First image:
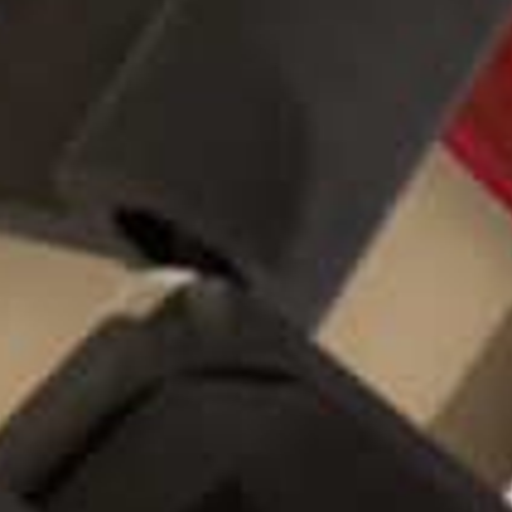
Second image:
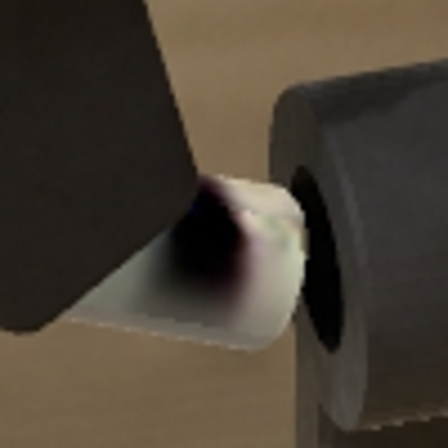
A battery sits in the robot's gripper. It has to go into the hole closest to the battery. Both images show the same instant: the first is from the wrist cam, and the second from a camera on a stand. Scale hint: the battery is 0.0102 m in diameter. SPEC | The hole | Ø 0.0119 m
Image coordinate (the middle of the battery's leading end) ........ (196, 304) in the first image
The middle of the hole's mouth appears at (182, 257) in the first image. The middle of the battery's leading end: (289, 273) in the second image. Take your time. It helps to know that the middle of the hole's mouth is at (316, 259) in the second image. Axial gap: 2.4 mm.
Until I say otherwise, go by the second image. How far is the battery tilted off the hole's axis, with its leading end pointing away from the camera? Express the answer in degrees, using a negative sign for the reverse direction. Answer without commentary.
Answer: 10
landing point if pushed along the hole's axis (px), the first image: (213, 277)
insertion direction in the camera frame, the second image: [0.97, -0.16, 0.19]
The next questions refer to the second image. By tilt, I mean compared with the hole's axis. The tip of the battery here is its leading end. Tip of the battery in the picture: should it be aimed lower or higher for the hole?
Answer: higher
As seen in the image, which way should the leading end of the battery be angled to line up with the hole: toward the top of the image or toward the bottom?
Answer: top
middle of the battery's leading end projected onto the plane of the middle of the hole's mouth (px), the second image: (327, 266)
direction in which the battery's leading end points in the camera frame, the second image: [0.93, 0.17, 0.32]
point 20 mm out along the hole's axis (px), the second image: (7, 313)
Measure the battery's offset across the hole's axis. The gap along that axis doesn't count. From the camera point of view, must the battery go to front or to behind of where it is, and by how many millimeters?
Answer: To behind, 2.6 mm
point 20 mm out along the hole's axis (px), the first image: (33, 489)
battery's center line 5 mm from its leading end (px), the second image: (215, 260)
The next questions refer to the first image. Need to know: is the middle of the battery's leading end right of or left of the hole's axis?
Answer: right
